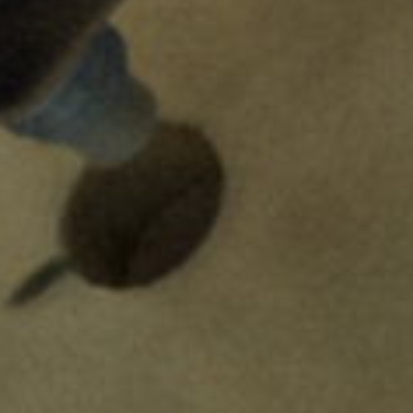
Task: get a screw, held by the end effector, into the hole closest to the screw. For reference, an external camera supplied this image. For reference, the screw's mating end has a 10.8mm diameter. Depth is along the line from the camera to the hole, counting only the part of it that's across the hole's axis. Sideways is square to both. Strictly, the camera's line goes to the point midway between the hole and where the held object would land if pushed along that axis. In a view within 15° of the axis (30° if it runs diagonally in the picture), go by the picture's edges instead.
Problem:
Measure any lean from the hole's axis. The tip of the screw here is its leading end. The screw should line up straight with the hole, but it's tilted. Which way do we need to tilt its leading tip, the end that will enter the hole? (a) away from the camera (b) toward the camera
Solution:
a
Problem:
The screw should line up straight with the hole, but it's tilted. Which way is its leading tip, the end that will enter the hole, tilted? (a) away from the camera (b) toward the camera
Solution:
b
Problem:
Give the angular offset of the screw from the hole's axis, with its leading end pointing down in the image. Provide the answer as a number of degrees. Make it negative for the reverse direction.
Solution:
-2
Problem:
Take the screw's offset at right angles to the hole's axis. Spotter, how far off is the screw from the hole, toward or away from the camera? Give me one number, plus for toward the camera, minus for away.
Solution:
+5 mm
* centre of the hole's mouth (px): (141, 204)
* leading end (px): (120, 127)
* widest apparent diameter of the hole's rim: 187 px
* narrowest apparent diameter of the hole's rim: 137 px
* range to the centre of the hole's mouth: 51.1 cm
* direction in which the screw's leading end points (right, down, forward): [0.61, 0.44, 0.66]
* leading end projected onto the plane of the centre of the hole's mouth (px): (205, 205)
